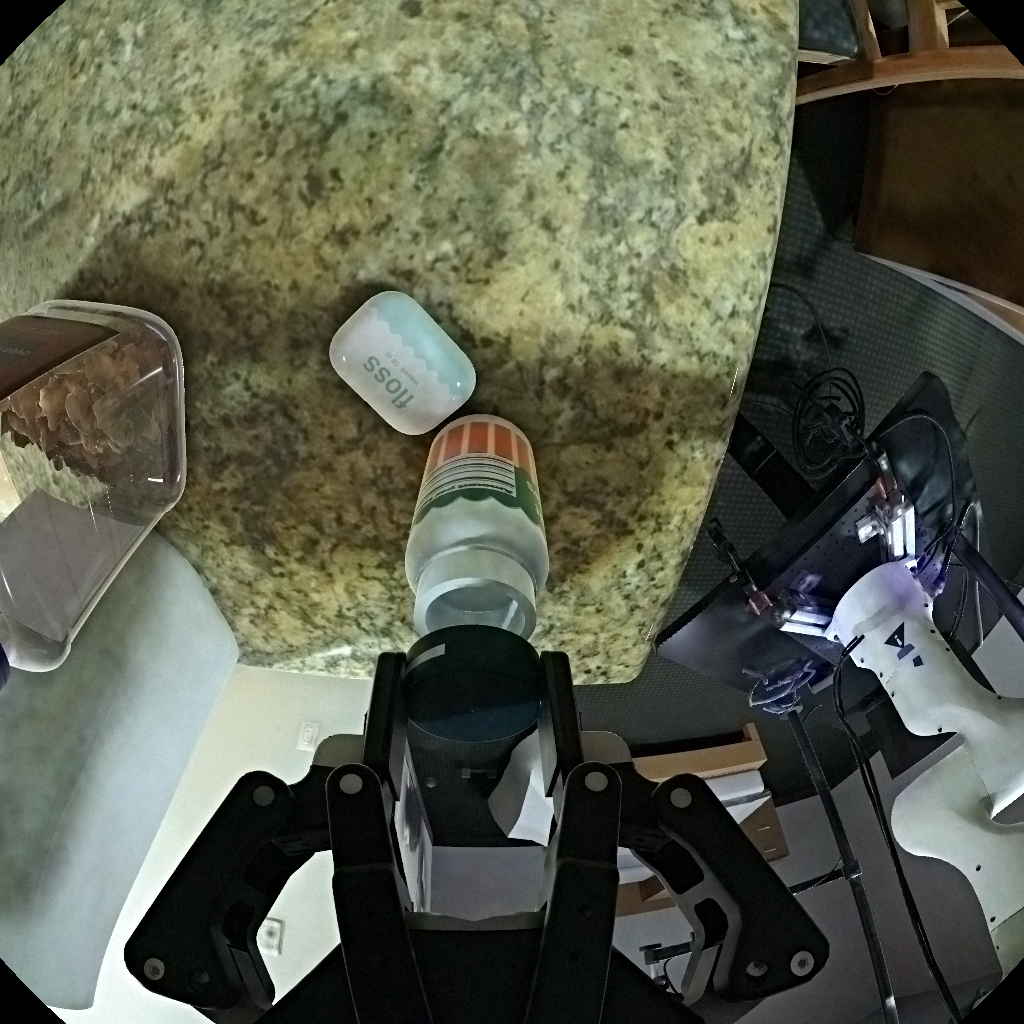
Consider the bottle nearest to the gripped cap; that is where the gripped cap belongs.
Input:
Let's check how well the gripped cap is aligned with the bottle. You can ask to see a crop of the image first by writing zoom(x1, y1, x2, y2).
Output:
zoom(400, 550, 600, 750)
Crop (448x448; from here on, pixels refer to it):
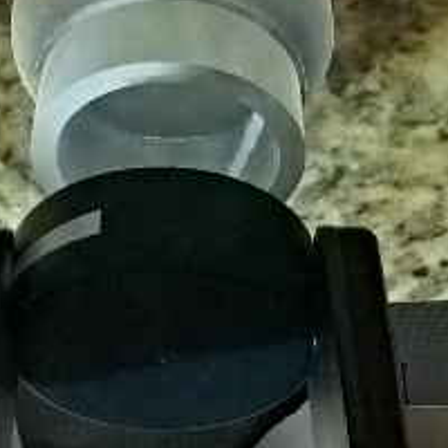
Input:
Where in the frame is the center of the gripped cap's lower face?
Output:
(162, 268)
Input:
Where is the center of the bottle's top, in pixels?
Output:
(167, 162)
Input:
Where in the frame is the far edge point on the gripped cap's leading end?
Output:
(162, 351)
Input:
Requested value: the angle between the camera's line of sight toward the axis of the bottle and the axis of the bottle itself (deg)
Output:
48.6
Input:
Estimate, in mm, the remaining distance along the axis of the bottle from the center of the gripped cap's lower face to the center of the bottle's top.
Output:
14.7 mm
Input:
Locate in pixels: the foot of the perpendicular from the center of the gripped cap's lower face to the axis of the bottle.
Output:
(166, 247)
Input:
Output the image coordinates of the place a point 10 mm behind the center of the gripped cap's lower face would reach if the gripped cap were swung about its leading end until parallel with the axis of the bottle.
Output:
(162, 331)
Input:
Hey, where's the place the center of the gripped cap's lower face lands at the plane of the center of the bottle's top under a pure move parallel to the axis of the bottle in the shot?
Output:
(164, 184)
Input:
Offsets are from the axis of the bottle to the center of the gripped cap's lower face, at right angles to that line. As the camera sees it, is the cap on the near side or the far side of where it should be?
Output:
the far side
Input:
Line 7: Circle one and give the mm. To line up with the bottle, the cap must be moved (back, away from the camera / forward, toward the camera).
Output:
Forward, toward the camera, 4.6 mm
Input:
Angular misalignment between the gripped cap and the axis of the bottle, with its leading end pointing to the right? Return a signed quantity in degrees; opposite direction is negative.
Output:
-0.6
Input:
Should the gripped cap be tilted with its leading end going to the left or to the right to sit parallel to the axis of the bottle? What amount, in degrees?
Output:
0.6° right
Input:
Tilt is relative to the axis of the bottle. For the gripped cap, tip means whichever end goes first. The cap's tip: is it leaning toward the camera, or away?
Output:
away
